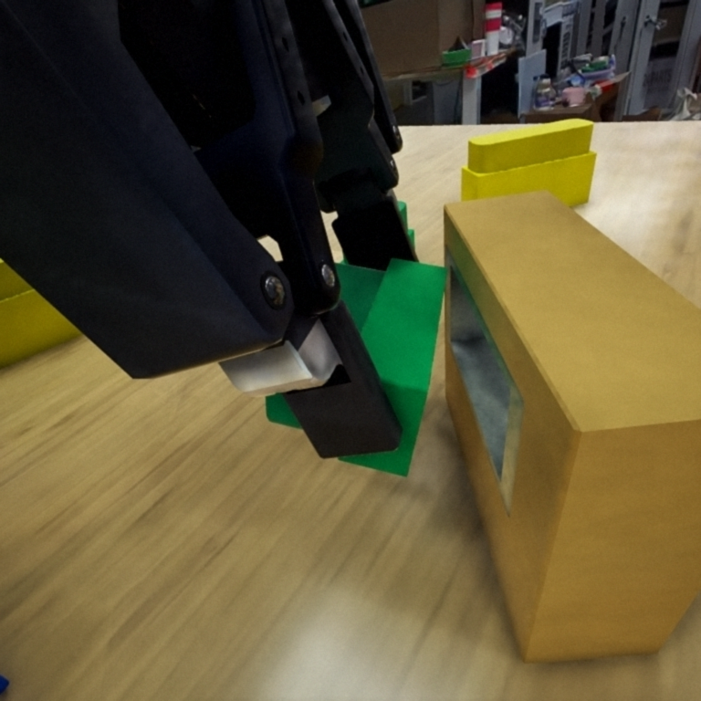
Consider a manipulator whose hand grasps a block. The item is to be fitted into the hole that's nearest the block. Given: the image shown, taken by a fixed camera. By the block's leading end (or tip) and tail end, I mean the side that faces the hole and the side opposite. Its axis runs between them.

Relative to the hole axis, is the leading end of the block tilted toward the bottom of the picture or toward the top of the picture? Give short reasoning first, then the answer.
Leading end at x=429, y=360
10 mm back along its center line: x=396, y=353
If it were straight, that would be at x=395, y=364
The difference has a component of 10.9 px toward the top of the picture
At about 3.37 px/mm, that's 10.9 / 3.37 = 3.2 mm
Its tail end leans asin(3.2 / 10) = 19° that way, so its leading end points toward the bottom of the picture
So: down
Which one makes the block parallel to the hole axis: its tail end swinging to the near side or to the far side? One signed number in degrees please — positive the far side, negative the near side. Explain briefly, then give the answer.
If it were straight, the block would be seen about 84° from end-on
It's seen about 88° from end-on
Its tail end leans 88 - 84 = 4° to the far side, so its leading end points to the near side
So: -4
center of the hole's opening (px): x=472, y=359
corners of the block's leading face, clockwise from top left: x=448, y=266, x=428, y=389, x=406, y=479, x=430, y=343
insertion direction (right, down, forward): [0.99, -0.12, -0.06]
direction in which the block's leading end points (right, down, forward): [0.97, 0.20, -0.15]
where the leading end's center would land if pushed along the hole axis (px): x=472, y=355
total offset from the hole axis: 1.9 mm
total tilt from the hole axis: 19°
